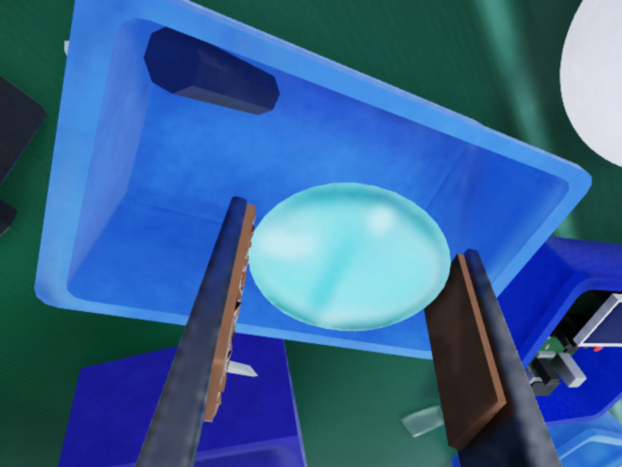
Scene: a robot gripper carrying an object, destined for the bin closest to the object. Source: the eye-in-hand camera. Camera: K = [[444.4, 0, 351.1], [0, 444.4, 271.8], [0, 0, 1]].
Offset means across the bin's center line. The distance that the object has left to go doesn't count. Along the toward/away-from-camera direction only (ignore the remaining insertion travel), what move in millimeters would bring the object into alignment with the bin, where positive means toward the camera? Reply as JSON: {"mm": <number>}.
{"mm": 5.2}
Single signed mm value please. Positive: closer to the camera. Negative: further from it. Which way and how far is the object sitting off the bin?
-5.2
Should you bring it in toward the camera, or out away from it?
In toward the camera
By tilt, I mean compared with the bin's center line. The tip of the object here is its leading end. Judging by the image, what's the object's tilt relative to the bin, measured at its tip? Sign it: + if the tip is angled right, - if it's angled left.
11.8°
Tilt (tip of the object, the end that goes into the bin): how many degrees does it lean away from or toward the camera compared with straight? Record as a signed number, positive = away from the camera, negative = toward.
-3.1°
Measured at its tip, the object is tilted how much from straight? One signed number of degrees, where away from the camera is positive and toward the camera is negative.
-3.1°
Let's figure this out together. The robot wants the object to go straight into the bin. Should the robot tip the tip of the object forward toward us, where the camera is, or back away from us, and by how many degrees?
Back away from us, 3.1 degrees.
